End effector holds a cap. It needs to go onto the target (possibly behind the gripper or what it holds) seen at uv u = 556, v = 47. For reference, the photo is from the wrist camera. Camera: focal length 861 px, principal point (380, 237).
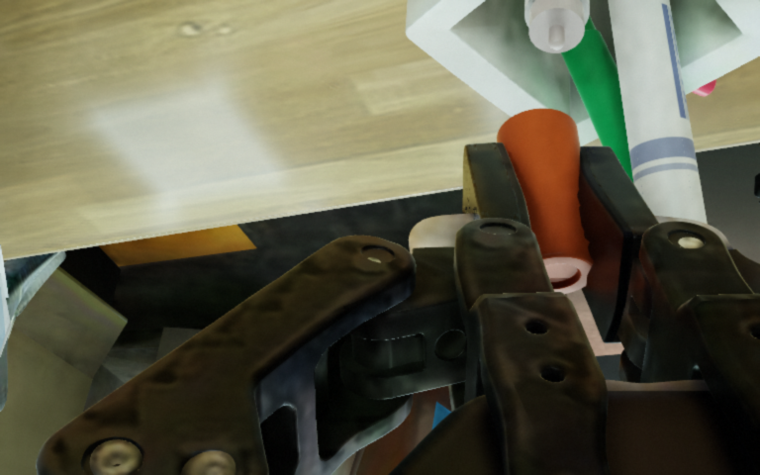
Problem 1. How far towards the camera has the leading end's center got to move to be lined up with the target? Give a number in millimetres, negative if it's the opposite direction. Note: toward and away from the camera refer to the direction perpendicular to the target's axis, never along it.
-2.0
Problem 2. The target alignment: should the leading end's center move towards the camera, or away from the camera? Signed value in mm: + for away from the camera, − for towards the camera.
2.0
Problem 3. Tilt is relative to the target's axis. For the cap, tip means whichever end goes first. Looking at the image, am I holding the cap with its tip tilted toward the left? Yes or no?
Yes
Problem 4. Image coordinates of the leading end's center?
(536, 134)
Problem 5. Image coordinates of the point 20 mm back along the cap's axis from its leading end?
(547, 217)
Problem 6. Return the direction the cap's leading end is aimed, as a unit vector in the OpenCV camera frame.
[0.00, -0.84, 0.55]
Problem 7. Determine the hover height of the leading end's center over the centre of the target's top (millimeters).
25.6
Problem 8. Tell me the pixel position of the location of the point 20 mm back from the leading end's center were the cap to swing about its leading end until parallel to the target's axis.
(539, 217)
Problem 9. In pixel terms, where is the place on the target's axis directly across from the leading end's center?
(561, 139)
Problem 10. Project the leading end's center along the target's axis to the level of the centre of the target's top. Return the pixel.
(533, 42)
